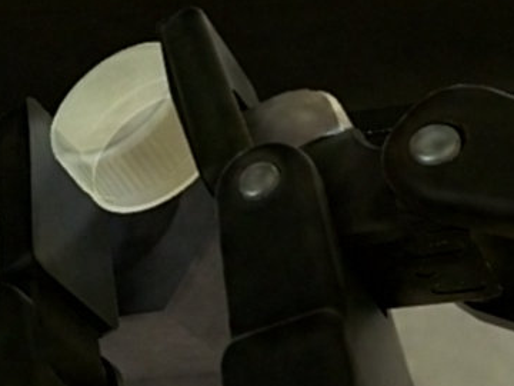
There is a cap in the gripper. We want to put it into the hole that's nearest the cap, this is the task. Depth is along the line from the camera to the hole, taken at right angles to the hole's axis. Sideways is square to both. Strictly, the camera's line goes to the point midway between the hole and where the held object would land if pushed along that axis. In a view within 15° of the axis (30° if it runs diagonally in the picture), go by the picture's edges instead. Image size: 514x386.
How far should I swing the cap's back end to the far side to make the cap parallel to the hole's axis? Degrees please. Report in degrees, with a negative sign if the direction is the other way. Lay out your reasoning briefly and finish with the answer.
If it were straight, the cap would be seen about 45° from end-on
It's seen about 55° from end-on
Its back end leans 55 - 45 = 10° to the far side, so its leading end points to the near side
=> -10
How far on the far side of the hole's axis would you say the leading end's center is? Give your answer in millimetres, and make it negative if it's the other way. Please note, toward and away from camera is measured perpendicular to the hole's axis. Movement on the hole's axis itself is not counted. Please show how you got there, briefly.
Leading end at [155, 149], hole at [111, 203]
Gap along the axis ≈ 5.9 mm
Pushed straight in, it lands at [171, 166]
Its miss has a component of 17.8 px to the near side
Scale that way ≈ 4.05 px/mm
Offset = 17.8 / 4.05 = 4.4 mm
=> -4.4
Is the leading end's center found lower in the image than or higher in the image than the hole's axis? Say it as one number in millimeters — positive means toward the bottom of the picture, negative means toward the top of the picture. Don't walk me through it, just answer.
-12.2
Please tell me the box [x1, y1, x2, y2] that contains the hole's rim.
[46, 136, 182, 277]
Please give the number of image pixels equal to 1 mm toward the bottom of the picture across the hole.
5.6
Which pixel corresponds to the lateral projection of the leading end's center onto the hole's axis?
[93, 187]
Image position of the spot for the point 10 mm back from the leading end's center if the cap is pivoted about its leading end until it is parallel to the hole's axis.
[125, 117]
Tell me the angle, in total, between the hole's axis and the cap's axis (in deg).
10
